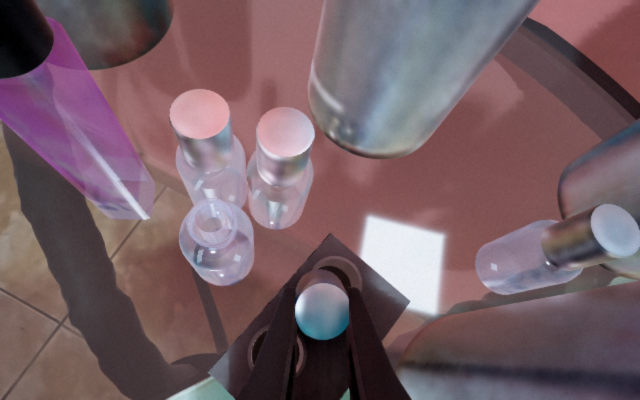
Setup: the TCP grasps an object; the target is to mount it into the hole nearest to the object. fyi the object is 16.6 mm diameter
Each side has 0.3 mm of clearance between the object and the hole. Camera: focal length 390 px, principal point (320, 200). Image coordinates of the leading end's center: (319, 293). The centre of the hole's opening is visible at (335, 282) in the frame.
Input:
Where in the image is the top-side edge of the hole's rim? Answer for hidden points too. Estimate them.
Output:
(335, 258)
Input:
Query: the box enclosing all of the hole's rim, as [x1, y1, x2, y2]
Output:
[311, 258, 359, 307]
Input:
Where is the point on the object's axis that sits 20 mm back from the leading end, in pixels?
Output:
(322, 309)
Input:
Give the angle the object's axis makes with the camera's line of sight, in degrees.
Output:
13.5°
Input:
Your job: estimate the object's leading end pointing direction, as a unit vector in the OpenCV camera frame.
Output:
[-0.05, 0.00, 1.00]
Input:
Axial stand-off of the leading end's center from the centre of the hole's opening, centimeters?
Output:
Can't tell exactly from nearly end-on: roughly 0.10 to 1.70 cm. A look from the side would settle it.
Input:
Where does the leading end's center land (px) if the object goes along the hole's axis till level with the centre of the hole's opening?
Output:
(317, 295)
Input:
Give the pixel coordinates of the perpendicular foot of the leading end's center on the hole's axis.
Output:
(338, 280)
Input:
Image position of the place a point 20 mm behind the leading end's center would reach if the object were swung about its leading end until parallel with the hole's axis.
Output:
(329, 284)
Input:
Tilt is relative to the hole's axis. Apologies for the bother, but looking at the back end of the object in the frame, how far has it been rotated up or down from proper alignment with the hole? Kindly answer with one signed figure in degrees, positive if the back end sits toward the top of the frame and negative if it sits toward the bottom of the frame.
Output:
-20.5°
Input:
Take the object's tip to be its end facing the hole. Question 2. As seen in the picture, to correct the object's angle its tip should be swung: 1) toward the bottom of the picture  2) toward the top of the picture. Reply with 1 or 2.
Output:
1
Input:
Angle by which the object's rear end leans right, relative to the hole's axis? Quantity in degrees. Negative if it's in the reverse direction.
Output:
-5.3
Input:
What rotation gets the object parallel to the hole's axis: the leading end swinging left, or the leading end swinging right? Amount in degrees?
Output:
left, 5.3°
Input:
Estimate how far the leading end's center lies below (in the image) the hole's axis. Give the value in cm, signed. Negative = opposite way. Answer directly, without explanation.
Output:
0.45
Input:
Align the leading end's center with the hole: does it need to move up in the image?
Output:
yes
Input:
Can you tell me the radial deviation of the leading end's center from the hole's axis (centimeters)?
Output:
0.78 cm
